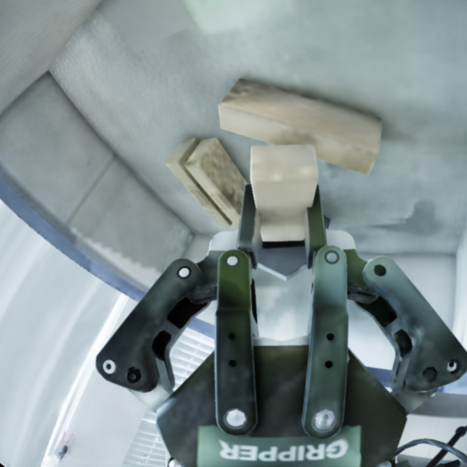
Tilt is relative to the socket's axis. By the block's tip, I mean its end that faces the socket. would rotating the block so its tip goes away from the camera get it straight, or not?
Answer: yes
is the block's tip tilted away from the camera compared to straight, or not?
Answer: no
